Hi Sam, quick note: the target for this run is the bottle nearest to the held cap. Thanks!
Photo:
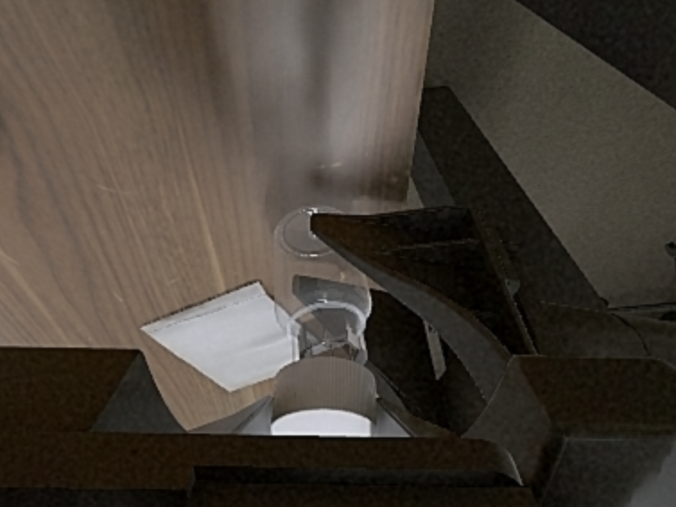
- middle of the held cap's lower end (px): [324, 382]
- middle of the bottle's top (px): [329, 355]
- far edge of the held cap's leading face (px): [327, 405]
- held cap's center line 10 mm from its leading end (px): [324, 410]
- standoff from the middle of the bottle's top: 20.4 mm
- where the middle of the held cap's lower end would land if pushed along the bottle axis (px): [319, 334]
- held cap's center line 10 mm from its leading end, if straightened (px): [327, 409]
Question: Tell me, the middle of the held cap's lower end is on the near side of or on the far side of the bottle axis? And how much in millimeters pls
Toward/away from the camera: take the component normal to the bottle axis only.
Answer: 17.4 mm to the near side
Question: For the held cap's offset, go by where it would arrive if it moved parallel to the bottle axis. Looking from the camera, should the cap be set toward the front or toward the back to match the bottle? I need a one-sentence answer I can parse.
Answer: It should be set toward the back.
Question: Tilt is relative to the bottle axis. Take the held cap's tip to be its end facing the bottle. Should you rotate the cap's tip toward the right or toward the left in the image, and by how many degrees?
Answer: Toward the left, 7°
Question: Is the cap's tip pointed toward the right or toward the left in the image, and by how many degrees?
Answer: Toward the right, 7°
